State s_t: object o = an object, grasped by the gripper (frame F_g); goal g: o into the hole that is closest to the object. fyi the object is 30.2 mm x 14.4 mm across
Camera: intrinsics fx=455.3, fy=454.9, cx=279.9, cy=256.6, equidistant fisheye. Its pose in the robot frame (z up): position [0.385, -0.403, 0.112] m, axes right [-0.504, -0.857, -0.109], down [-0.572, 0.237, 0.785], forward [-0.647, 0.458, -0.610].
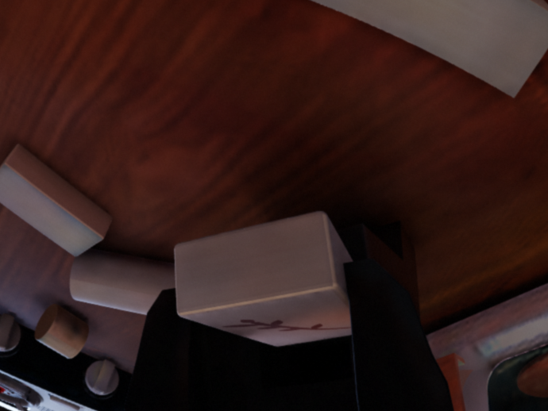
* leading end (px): [320, 316]
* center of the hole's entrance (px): [303, 358]
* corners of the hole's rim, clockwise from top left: [258, 340], [347, 323], [353, 377], [262, 389]
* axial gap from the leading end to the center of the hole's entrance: 7 mm
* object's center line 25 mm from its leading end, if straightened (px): [277, 301]
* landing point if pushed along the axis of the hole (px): [330, 319]
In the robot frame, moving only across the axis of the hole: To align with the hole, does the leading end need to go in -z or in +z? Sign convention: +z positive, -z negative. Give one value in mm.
10
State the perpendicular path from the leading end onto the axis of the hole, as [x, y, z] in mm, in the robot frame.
[-3.8, 10.6, 10.1]
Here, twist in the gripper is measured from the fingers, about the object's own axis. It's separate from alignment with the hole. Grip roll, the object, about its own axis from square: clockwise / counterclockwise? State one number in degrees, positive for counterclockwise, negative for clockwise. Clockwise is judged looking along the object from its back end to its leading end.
1
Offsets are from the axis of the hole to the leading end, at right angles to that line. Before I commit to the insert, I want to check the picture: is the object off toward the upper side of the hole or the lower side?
It's off toward the upper side in the picture.
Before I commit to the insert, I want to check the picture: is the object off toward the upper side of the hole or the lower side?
It's off toward the upper side in the picture.
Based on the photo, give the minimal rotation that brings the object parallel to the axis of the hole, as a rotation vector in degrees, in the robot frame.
[-5, 2, 12]
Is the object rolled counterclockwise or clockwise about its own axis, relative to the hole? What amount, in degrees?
1° counterclockwise
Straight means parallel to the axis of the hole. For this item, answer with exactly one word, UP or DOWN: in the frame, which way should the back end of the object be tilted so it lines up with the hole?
DOWN
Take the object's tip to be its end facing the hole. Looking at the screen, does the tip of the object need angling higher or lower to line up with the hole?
Higher
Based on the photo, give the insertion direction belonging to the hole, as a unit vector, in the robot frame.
[-0.93, 0.00, -0.36]
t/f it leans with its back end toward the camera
true
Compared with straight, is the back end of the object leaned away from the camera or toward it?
Toward the camera
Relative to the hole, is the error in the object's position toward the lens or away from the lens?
Toward the lens
